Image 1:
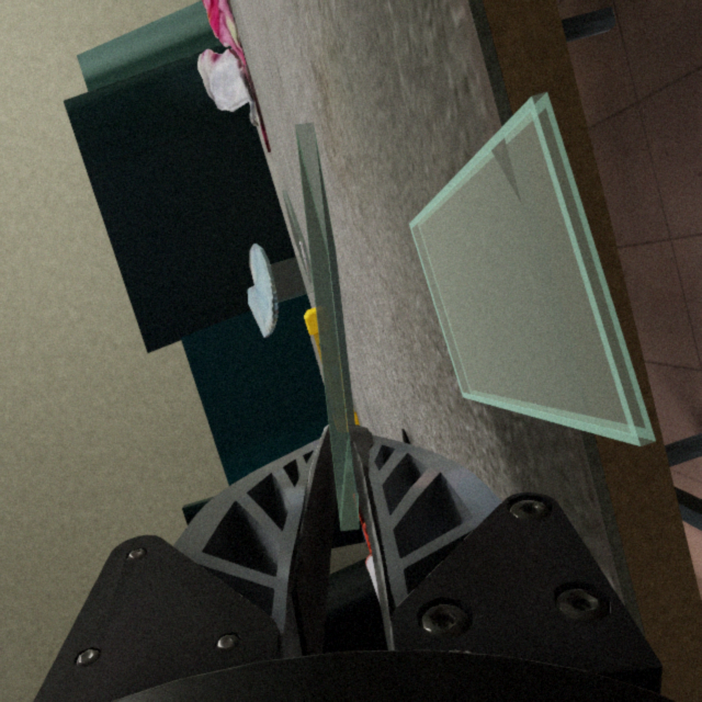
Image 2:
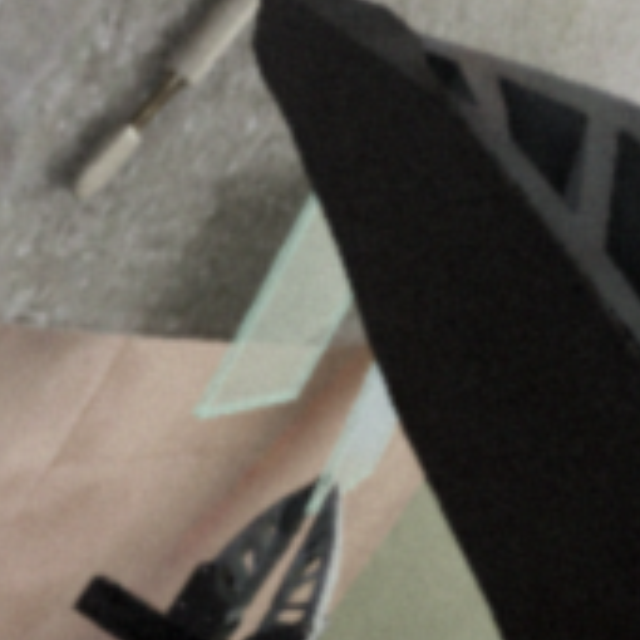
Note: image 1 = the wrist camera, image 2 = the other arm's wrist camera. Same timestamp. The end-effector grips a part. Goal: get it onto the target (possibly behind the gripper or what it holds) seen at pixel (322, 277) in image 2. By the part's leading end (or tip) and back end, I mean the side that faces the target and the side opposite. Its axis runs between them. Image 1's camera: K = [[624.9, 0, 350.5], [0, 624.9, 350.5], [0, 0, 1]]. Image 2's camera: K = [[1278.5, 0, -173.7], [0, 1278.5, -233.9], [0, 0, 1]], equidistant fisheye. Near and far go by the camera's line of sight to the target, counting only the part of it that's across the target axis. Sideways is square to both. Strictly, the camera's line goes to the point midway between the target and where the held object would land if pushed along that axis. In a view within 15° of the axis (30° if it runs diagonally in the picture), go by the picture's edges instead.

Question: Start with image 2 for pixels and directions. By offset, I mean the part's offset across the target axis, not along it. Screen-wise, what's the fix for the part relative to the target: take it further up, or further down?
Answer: Take it further up on the screen.
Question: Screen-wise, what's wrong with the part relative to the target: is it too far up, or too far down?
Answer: It's too far down on the screen.
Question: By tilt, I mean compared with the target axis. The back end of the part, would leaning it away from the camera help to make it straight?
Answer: No
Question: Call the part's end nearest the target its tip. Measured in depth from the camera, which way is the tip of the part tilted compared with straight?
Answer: Toward the camera
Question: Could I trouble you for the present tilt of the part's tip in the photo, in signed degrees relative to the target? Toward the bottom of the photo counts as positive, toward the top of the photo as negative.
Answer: +9°
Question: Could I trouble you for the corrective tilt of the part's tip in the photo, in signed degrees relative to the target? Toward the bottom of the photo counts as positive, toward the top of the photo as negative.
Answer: -9°
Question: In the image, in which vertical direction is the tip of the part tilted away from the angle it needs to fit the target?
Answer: Down
